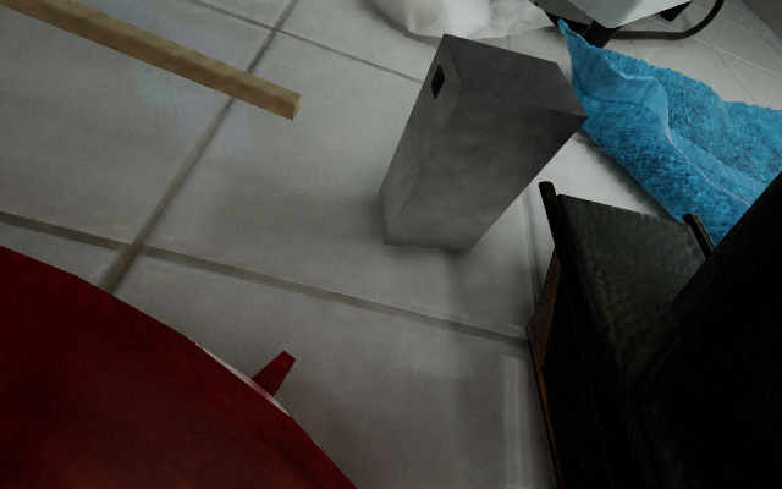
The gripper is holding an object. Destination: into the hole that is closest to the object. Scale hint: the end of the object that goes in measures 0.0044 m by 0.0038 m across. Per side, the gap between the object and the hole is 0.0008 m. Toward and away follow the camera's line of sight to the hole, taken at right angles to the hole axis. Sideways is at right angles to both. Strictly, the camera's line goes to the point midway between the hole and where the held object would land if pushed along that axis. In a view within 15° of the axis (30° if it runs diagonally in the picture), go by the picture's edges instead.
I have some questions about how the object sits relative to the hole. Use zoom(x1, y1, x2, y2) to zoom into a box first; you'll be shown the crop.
zoom(60, 0, 470, 410)
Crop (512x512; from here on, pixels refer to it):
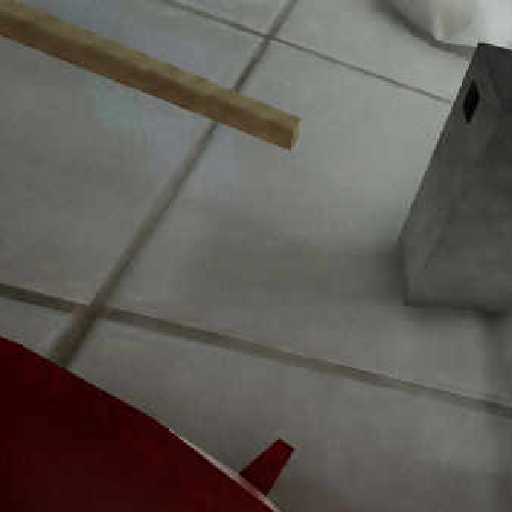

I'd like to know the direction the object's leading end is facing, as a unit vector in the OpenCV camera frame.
[0.93, 0.32, 0.19]

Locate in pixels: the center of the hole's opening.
[470, 102]

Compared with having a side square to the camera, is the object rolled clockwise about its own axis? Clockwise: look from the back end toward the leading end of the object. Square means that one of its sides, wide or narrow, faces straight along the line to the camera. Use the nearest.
yes

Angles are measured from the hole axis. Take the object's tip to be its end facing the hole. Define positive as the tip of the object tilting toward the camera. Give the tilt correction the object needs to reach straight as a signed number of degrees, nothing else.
-12

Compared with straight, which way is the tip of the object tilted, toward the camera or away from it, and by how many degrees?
Toward the camera, 12°

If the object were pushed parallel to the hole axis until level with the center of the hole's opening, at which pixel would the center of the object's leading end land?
[469, 164]

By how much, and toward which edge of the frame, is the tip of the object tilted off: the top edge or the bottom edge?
12° toward the bottom edge

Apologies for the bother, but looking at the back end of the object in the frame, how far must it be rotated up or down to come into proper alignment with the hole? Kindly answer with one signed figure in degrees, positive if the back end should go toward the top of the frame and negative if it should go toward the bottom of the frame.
-12°

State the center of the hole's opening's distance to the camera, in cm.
8.7 cm

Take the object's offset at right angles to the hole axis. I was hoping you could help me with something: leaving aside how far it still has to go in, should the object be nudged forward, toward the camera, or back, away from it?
back

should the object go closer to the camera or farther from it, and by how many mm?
farther from the camera, 5.4 mm

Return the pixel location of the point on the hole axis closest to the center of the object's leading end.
[300, 65]

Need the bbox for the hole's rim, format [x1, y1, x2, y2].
[462, 77, 480, 126]

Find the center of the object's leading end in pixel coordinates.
[295, 134]
